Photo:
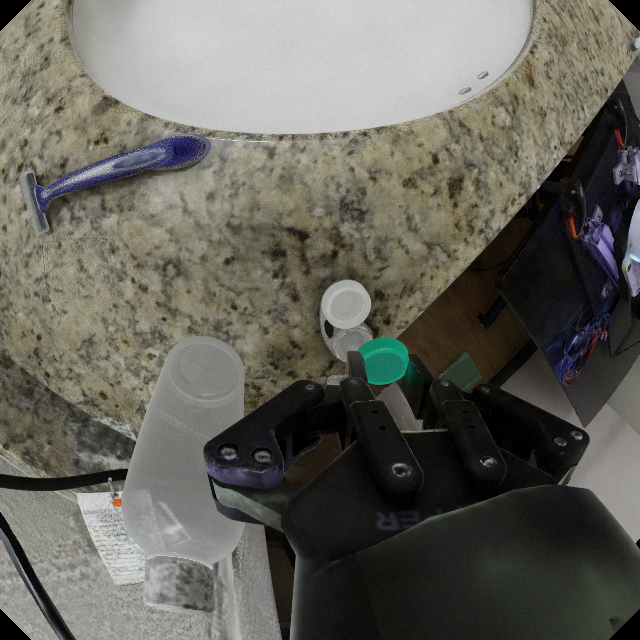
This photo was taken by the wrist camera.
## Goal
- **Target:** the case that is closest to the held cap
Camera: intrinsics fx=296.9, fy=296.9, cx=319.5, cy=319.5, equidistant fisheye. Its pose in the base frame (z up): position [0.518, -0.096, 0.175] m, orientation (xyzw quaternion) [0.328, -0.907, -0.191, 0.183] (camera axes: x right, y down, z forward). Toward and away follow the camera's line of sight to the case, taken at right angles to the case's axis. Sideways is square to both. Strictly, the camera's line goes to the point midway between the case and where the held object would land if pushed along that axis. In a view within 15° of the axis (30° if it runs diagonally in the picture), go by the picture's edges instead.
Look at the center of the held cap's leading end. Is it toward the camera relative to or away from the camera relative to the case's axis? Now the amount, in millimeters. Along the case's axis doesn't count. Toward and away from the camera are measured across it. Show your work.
Leading end at (381,357), case at (354,346)
Gap along the axis ≈ 34.3 mm
Pushed straight on, it lands at (362,328)
Its miss has a component of 11.2 px toward the camera
Scale that way ≈ 1.17 px/mm
Offset = 11.2 / 1.17 = 9.6 mm
Final answer: Toward, 9.6 mm

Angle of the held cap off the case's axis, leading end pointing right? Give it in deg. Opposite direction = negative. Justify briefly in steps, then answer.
Leading end at (381,357)
10 mm back along its center line: (383,370)
If it were straight, that would be at (388,367)
The difference has a component of 5.3 px left
At about 1.81 px/mm, that's 5.3 / 1.81 = 2.9 mm
Its back end leans asin(2.9 / 10) = 17° that way, so its leading end points right
Final answer: 17

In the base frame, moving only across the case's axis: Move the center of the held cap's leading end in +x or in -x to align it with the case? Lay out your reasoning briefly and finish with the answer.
Move right ≈ -11.0 mm, along [-0.30, -0.95, 0.00]
Move away from the camera ≈ 9.6 mm, along [-0.95, 0.30, 0.00]
x: -11.0 × -0.3 + 9.6 × -0.95 = -5.8 mm
Final answer: -x

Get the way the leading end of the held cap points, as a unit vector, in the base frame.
[-0.06, -0.29, -0.96]

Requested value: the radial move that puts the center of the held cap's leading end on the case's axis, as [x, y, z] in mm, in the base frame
[-5.8, 13.3, 0.0]

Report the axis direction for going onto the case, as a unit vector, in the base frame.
[0.00, 0.00, -1.00]

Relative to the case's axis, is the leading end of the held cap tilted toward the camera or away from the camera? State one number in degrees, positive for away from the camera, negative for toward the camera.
-1
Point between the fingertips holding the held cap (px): (380,367)
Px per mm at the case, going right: 1.5
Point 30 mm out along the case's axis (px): (369,372)
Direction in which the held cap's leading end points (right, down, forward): [0.04, -0.62, 0.79]
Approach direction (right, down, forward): [-0.21, -0.47, 0.86]
